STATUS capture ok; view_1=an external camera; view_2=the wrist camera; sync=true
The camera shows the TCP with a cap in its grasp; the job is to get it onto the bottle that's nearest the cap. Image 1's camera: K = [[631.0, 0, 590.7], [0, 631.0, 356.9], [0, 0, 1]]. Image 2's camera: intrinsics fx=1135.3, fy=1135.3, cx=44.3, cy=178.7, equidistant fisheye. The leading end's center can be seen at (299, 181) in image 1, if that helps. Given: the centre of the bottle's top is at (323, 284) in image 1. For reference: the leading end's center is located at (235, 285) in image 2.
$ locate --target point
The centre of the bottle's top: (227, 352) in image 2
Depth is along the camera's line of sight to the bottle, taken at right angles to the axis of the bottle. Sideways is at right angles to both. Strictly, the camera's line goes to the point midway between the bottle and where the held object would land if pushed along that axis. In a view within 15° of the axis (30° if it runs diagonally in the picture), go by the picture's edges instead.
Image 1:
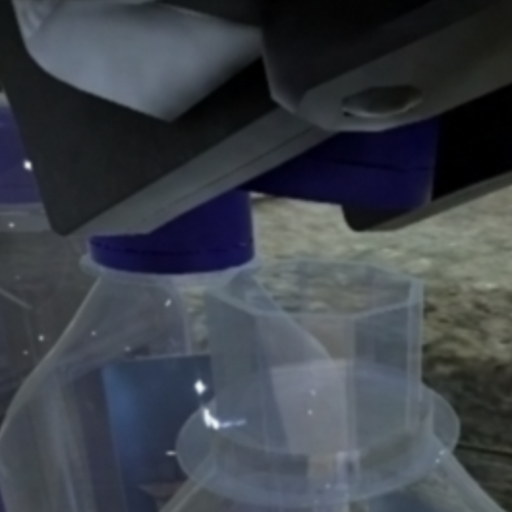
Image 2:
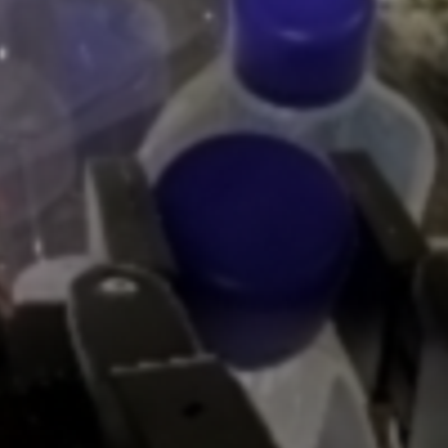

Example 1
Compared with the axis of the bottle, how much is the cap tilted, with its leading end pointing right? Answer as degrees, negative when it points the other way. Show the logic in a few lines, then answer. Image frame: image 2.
Leading end at (235, 285)
20 mm back along its center line: (256, 205)
If it were straight, that would be at (241, 203)
The difference has a component of 14.8 px right
At about 7.46 px/mm, that's 14.8 / 7.46 = 2.0 mm
Its top leans asin(2.0 / 20) = 6° that way, so its leading end points left
=> -6
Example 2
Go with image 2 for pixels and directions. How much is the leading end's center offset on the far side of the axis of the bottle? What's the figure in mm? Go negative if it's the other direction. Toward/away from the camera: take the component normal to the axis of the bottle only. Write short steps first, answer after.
Image 2: leading end at (235, 285), bottle at (227, 352)
Image 1: leading end at (299, 181), bottle at (323, 284)
Let g be the gap along the axis, d the offset away from image 2's camera, and s the offset to the right in image 2
s ≈ 0.3 mm
In image 2 it looks 10.0 mm out along the axis: 0.5 g + 0.87 d = 10.0
In image 1 it looks 11.7 mm out along the axis: 0.96 g + 0.26 d + 0.14 s = 11.7
Solving: g = 10.7 mm, d = 5.3 mm
=> +5.3
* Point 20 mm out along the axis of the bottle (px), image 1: (318, 100)
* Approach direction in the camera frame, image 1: [-0.13, 0.92, 0.38]
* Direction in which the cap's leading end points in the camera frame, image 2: [0.00, 0.61, 0.80]
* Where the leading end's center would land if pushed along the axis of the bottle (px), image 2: (232, 323)
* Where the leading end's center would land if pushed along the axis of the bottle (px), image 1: (303, 272)
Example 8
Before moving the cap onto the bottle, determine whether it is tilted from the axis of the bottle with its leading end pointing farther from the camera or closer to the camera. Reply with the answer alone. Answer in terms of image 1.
Closer
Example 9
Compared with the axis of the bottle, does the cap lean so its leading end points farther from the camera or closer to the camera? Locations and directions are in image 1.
Closer
